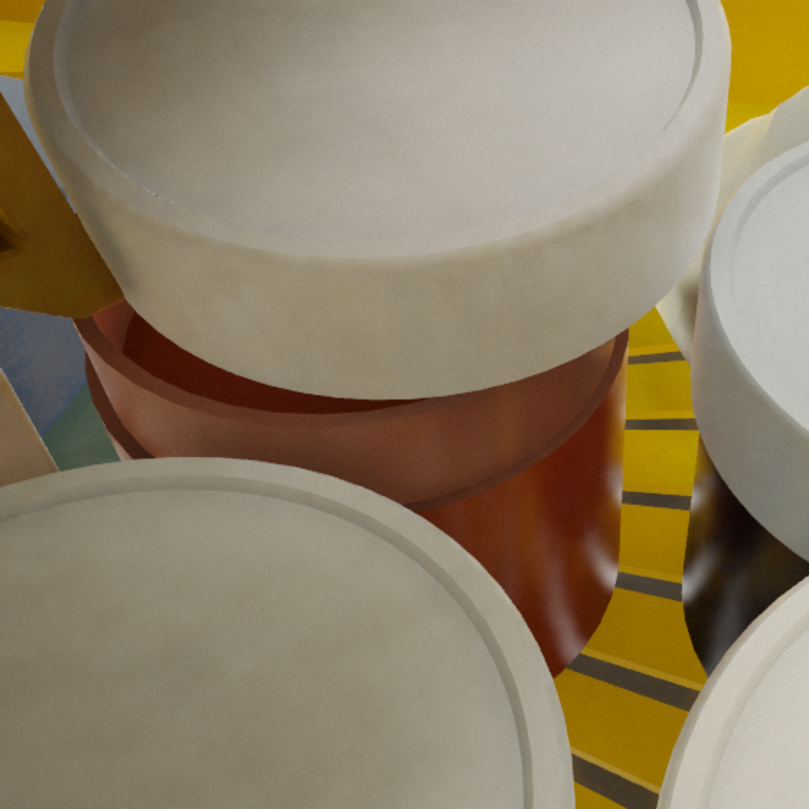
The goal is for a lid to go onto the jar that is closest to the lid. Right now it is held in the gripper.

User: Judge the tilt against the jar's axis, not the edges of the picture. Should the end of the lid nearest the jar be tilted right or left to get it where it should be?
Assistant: left

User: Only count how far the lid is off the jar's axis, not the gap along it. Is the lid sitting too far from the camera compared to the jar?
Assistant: Yes

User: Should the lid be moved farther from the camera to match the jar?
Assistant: No

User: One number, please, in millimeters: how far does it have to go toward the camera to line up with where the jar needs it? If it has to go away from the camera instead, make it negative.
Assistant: +1.6 mm

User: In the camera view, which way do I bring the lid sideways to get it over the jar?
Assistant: To the left

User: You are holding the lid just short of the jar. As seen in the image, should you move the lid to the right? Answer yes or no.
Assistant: No

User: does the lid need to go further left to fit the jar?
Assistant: yes

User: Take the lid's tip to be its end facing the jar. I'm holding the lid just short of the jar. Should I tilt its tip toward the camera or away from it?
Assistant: Toward the camera.

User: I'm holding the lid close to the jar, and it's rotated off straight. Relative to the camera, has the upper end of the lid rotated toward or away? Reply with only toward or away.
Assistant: toward
